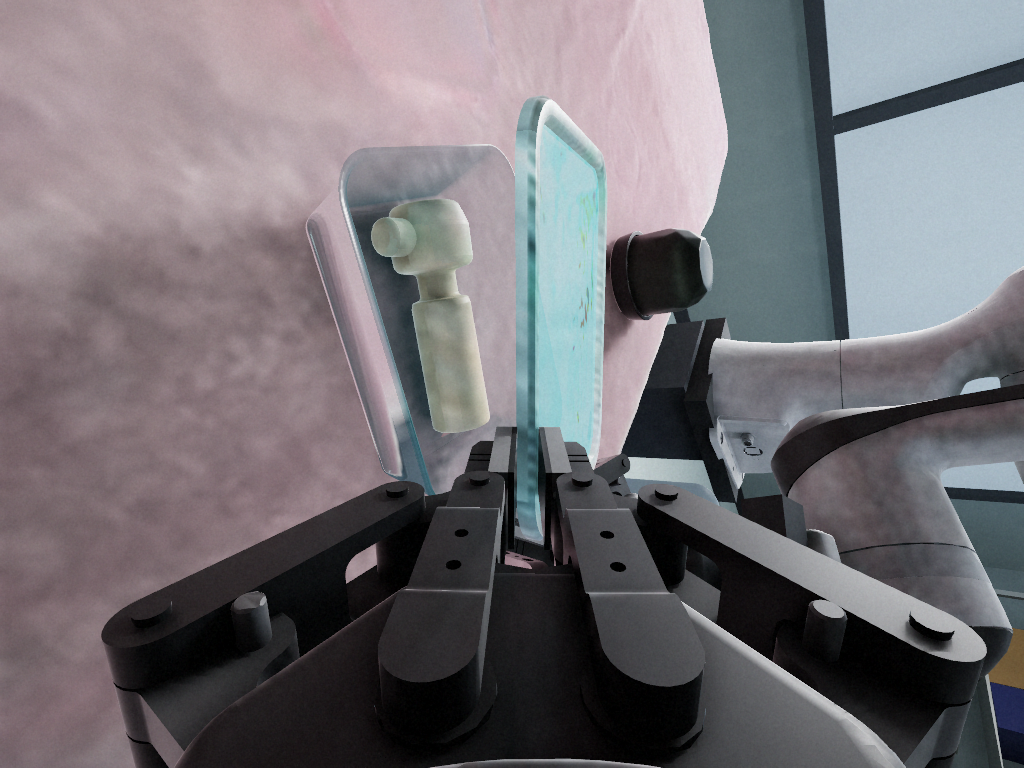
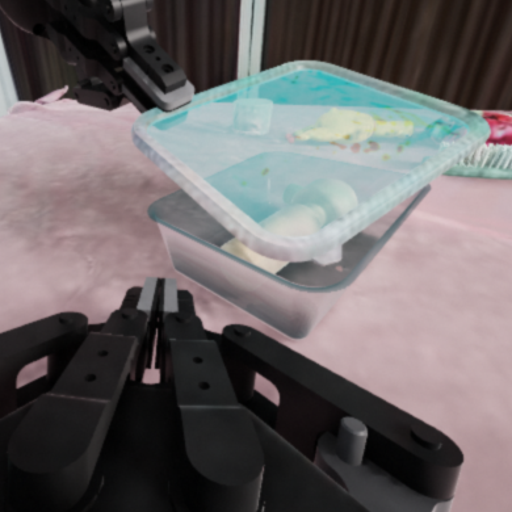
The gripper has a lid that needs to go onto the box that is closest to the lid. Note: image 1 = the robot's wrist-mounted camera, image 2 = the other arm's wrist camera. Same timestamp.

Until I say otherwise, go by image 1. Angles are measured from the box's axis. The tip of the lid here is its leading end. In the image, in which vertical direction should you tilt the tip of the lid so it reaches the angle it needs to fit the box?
Down
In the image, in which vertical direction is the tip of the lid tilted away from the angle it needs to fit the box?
Up
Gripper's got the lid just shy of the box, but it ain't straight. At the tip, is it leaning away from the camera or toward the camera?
Toward
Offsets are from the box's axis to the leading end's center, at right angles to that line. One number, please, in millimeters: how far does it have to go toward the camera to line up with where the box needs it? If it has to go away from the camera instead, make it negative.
+7.1 mm
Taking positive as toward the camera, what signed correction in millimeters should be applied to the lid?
+7.1 mm
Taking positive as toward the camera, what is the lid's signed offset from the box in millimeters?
-7.1 mm
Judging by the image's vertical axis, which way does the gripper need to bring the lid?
Up
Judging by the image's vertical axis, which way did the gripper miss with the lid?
Down
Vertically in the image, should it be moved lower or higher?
Higher
